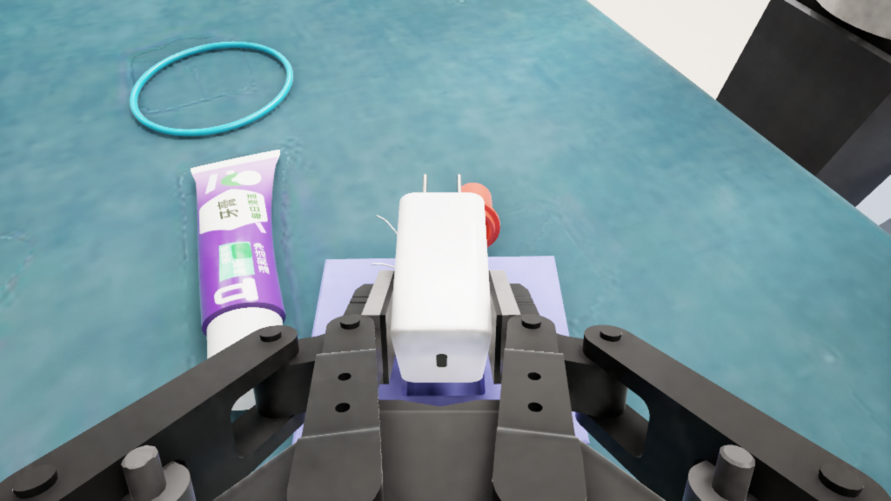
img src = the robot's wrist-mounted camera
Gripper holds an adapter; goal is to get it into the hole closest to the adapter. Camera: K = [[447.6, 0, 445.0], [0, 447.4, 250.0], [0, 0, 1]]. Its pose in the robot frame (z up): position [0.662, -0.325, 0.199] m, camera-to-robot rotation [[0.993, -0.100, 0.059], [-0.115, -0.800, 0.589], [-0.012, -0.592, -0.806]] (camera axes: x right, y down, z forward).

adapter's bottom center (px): [442, 320]
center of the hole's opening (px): [442, 331]
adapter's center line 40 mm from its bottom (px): [441, 269]
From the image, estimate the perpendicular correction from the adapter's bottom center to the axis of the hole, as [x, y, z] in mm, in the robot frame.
[-0.2, -2.6, 0.0]
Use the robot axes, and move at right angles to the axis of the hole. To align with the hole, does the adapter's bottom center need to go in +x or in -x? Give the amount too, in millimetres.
-x, 0.2 mm
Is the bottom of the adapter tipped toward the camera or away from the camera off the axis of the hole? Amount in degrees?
away, 3.3°
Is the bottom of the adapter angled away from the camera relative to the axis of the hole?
yes
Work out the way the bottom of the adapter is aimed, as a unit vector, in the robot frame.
[-0.01, 0.06, -1.00]
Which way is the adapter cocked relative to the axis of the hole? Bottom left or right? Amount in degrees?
left, 0.6°
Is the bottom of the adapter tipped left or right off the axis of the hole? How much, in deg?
left, 0.6°
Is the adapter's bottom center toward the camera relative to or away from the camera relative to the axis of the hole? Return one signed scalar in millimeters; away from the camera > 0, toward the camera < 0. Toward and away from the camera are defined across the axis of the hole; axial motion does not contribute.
2.7
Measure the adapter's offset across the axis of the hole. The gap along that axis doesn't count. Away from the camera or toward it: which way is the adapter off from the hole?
away
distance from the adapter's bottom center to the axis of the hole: 2.7 mm
